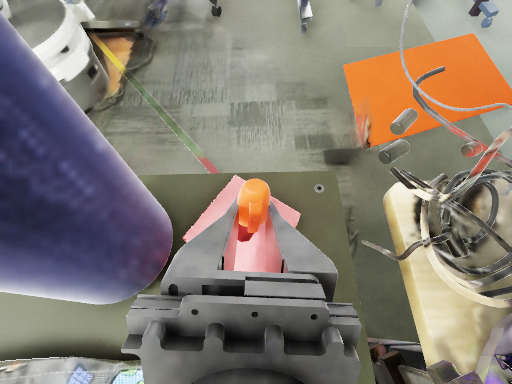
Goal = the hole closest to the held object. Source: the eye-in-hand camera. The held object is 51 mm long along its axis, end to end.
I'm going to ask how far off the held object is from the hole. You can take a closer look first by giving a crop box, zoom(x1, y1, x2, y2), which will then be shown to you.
zoom(200, 160, 300, 260)
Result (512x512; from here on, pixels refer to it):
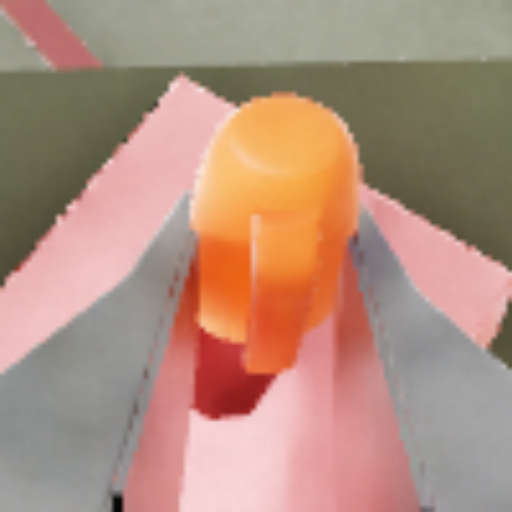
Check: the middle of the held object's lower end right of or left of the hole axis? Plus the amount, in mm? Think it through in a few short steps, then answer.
Lower end at (264, 296), hole at (221, 335)
Gap along the axis ≈ 6.8 mm
Pushed straight in, it lands at (265, 314)
Its miss has a component of 46.6 px right
Scale that way ≈ 6.75 px/mm
Offset = 46.6 / 6.75 = 6.9 mm
Answer: right, 6.9 mm
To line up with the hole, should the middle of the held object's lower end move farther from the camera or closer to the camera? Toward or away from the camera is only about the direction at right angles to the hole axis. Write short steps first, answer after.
Lower end at (264, 296), hole at (221, 335)
Gap along the axis ≈ 6.8 mm
Pushed straight in, it lands at (265, 314)
Its miss has a component of 15.1 px farther from the camera
Scale that way ≈ 6.35 px/mm
Offset = 15.1 / 6.35 = 2.4 mm
Answer: closer
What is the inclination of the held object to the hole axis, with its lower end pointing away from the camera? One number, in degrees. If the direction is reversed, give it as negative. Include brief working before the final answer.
If it were straight, the held object would be seen about 22° from end-on
It's seen about 20° from end-on
Its upper end leans 22 - 20 = 2° closer to the camera, so its lower end points farther from the camera
Answer: 2
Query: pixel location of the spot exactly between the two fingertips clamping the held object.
(277, 236)
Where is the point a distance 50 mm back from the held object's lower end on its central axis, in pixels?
(287, 141)
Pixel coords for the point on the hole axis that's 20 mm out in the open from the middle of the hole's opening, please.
(212, 283)
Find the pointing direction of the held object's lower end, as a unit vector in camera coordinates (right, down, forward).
[-0.07, 0.43, 0.90]
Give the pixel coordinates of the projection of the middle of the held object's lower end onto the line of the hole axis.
(218, 318)
